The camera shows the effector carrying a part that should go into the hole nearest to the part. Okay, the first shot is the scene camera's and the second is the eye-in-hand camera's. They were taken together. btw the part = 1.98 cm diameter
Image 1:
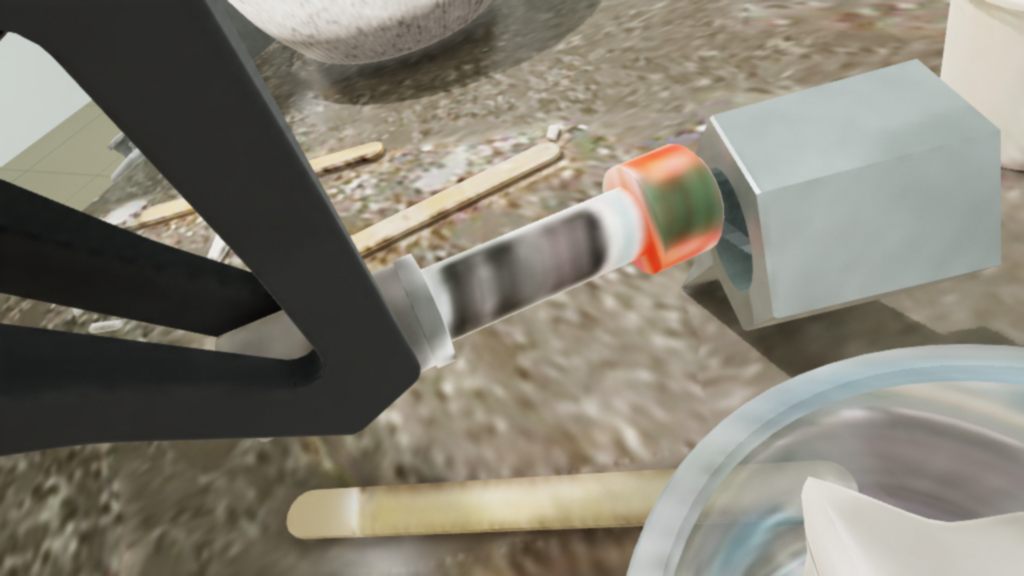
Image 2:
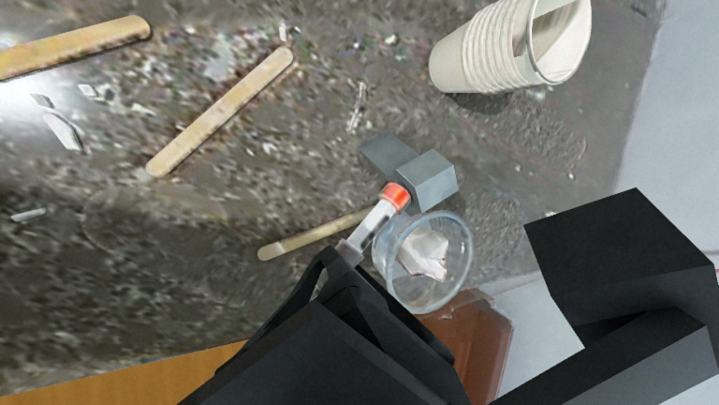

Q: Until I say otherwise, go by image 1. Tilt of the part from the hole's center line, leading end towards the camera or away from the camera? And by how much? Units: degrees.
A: away, 17°
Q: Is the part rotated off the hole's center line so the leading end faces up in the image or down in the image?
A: up
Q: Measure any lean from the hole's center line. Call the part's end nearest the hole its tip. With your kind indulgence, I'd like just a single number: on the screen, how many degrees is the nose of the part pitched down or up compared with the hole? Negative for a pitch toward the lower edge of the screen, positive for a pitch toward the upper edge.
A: +8°
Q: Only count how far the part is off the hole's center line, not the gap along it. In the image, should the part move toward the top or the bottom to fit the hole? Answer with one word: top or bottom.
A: bottom
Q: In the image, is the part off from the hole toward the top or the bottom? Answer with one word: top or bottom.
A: top
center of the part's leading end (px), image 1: (692, 195)
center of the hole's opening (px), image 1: (727, 230)
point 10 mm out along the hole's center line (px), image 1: (671, 244)
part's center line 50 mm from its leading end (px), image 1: (433, 306)
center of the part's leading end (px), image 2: (400, 191)
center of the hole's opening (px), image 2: (403, 194)
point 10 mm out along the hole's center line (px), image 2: (392, 200)
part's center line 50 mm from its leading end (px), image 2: (353, 247)
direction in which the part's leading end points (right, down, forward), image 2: [0.64, -0.73, 0.23]
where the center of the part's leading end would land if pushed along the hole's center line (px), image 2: (405, 188)
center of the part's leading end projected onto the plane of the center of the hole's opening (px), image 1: (715, 189)
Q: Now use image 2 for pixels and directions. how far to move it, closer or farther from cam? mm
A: farther, 7.1 mm
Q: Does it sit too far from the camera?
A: No.
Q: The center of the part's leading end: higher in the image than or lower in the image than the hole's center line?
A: higher
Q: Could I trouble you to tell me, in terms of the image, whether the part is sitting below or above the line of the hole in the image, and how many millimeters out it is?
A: Above, 2.9 mm
